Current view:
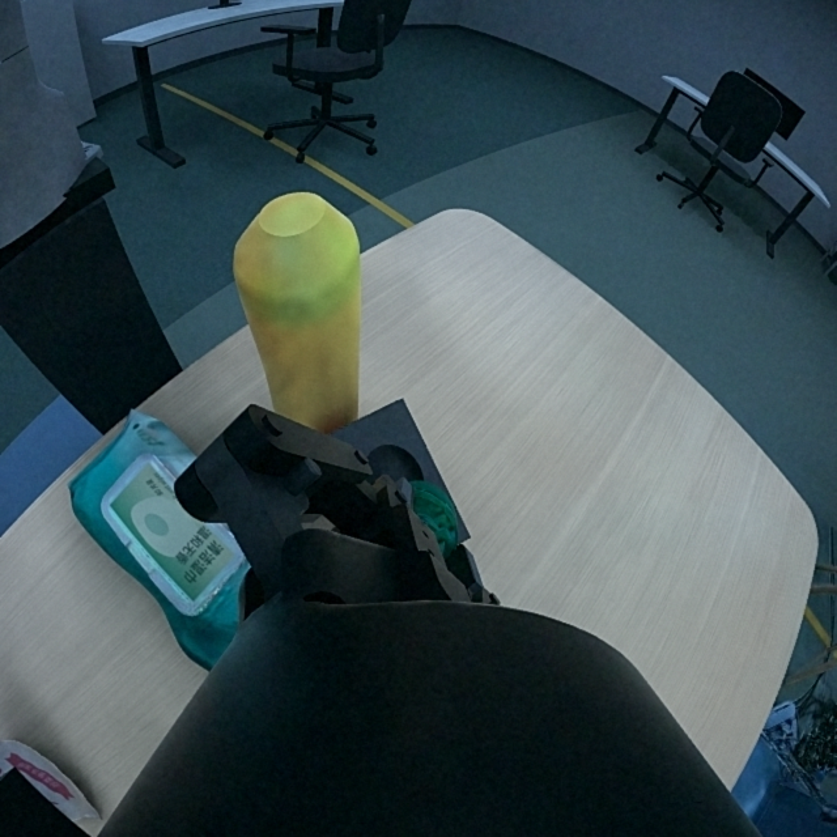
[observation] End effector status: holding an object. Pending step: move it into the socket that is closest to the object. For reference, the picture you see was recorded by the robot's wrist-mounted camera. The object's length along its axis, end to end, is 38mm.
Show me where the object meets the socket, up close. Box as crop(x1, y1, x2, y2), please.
crop(260, 380, 470, 590)
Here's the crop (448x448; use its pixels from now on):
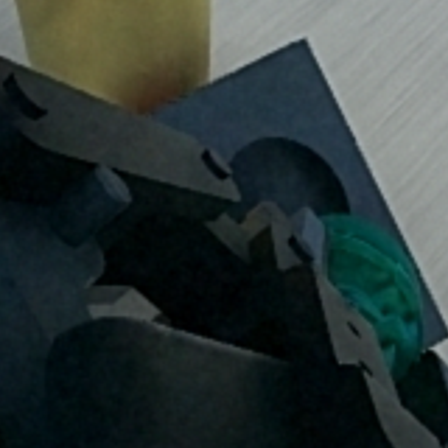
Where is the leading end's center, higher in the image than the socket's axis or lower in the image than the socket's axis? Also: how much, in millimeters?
13 mm lower
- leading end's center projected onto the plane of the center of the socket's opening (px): [329, 259]
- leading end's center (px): [349, 290]
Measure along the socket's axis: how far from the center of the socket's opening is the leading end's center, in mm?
Unclear when looking along the axis: roughly 22 to 45 mm. A side view would help.
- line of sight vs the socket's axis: 10°
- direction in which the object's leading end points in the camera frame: [0.04, -0.07, 1.00]
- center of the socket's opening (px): [284, 210]
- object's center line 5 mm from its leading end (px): [349, 297]
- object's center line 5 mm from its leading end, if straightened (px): [353, 295]
